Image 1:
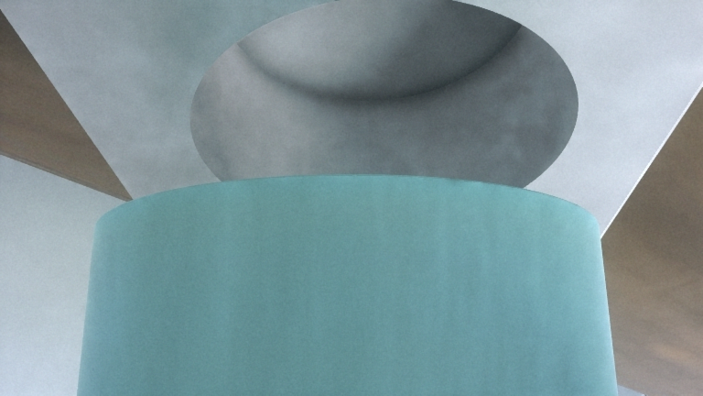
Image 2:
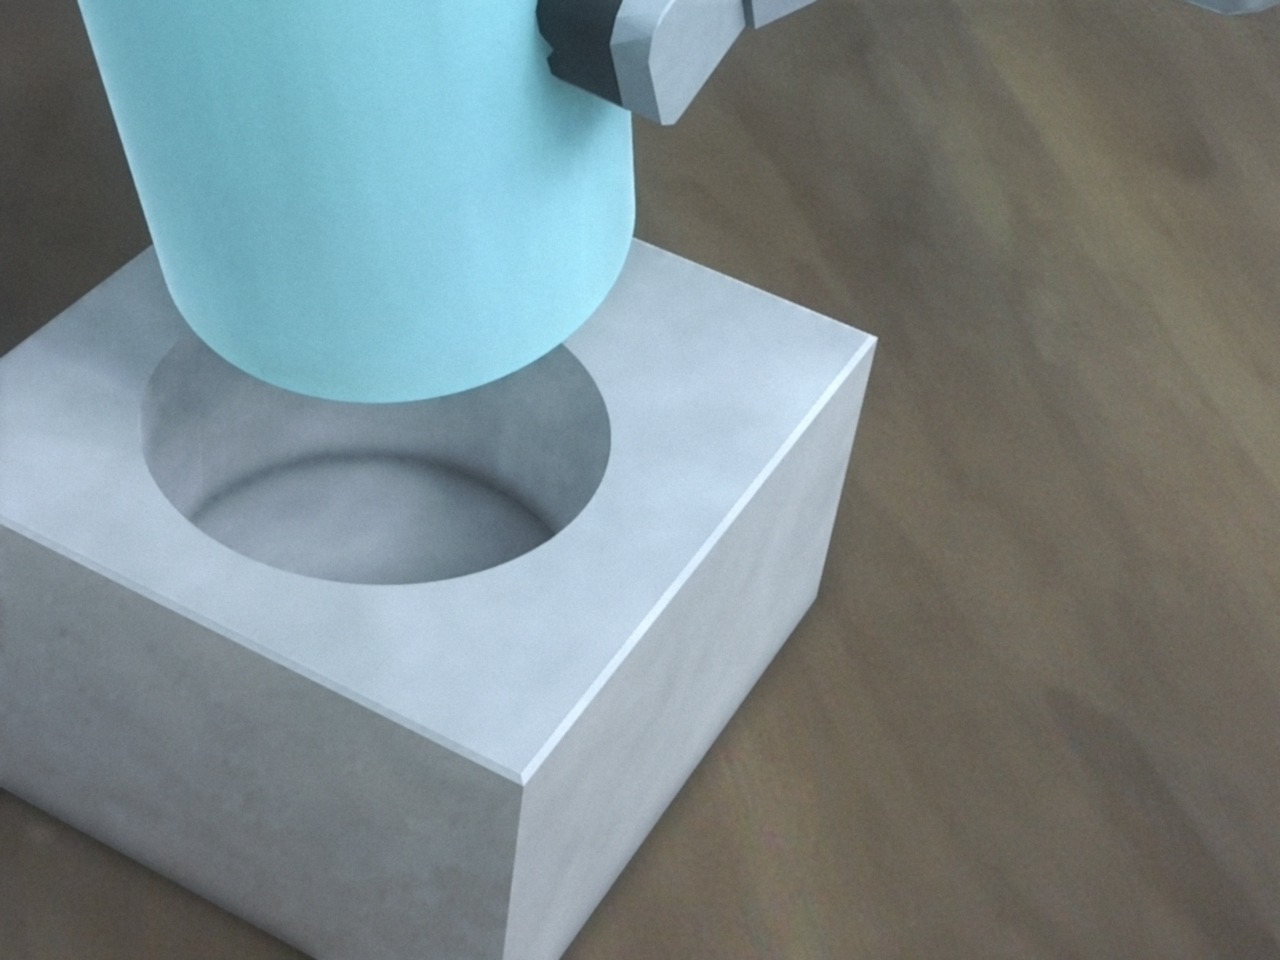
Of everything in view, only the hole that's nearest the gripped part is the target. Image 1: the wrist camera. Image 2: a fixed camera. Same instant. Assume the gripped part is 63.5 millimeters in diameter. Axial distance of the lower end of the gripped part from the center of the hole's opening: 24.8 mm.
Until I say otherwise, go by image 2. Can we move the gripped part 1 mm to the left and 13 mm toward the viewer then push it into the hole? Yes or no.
No. Swing the gripped part's back end 9 deg to the right and 12 deg away from the viewer, pivoting on its leading end. Then make that move, and slide it straight in.
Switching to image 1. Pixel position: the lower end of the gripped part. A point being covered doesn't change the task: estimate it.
(347, 243)
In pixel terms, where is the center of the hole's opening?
(382, 142)
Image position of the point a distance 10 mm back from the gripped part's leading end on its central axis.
(347, 319)
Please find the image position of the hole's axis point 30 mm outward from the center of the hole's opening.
(390, 309)
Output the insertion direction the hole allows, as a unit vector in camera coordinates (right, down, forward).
[-0.01, -0.86, 0.50]
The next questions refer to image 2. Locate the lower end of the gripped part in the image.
(398, 216)
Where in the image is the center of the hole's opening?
(378, 419)
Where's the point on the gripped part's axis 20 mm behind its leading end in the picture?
(379, 108)
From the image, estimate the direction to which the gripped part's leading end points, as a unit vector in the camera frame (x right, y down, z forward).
[0.03, 0.58, 0.81]
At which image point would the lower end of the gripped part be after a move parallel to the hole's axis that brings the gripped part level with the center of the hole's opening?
(391, 360)
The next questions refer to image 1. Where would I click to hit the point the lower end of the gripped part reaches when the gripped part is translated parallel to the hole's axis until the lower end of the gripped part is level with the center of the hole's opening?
(345, 99)
